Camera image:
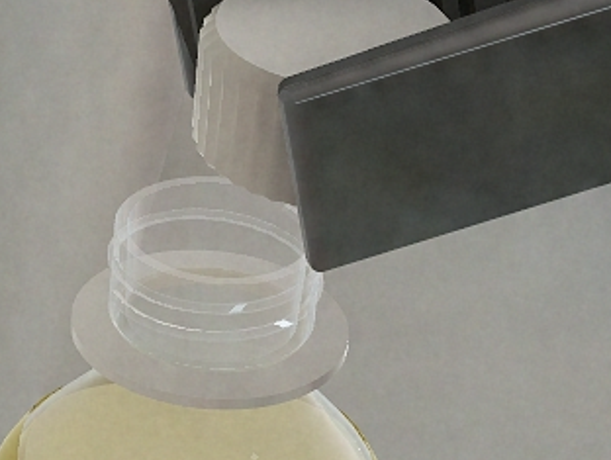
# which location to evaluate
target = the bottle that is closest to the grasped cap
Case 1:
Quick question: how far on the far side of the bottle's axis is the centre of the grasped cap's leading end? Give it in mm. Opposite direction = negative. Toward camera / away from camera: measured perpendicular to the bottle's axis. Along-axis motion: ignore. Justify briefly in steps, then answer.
Bottom at (323, 144), bottle at (219, 229)
Gap along the axis ≈ 20.3 mm
Pushed straight on, it lands at (307, 294)
Its miss has a component of 56.0 px nearer to the camera
Scale that way ≈ 4.34 px/mm
Offset = 56.0 / 4.34 = 12.9 mm
=> -12.9
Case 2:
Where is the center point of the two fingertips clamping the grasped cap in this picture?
(240, 93)
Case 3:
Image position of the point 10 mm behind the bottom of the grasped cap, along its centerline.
(330, 68)
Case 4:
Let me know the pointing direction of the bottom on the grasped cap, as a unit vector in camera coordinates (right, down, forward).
[-0.06, 0.85, 0.52]
